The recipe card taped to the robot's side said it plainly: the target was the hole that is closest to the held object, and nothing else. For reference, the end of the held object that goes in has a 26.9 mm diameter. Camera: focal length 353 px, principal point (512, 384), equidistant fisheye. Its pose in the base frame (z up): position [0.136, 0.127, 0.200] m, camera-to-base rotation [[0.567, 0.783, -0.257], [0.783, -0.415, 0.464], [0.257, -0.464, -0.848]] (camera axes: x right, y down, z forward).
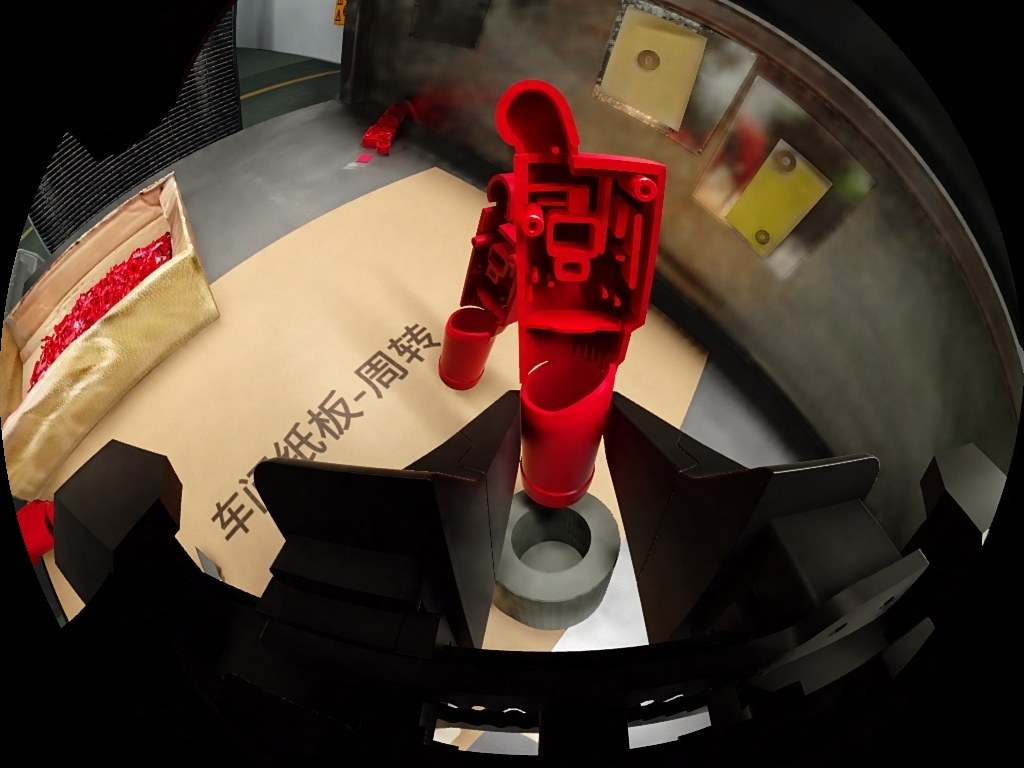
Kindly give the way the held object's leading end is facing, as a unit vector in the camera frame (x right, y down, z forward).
[0.03, 0.75, 0.66]
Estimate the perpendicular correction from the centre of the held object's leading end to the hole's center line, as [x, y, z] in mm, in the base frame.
[10.9, -14.4, 7.0]
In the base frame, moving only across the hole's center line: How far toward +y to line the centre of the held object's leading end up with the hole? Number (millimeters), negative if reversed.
-14
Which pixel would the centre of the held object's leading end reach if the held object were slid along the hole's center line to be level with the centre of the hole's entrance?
(556, 495)
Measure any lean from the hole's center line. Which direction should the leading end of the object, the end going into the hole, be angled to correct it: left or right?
right
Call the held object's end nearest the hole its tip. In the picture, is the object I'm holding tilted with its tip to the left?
Yes
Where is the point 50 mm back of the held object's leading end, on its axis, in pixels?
(567, 377)
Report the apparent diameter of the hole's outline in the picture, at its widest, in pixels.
80 px
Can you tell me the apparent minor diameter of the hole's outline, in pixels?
68 px
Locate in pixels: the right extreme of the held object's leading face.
(590, 478)
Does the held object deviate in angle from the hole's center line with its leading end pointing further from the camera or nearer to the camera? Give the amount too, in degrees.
Further, 6.1 degrees
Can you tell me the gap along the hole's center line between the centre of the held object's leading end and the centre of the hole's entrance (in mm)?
11 mm
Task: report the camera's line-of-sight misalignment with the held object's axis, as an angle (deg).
33.4 degrees
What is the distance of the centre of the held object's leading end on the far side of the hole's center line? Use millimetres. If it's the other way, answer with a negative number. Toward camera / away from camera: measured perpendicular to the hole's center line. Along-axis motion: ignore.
19
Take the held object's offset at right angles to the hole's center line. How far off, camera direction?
19 mm too far from the camera.
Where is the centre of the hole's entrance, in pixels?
(551, 536)
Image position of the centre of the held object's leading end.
(556, 478)
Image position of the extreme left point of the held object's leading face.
(521, 477)
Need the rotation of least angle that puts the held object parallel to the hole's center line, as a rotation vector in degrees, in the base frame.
[-1, -7, -1]
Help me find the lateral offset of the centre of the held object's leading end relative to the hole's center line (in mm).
19 mm
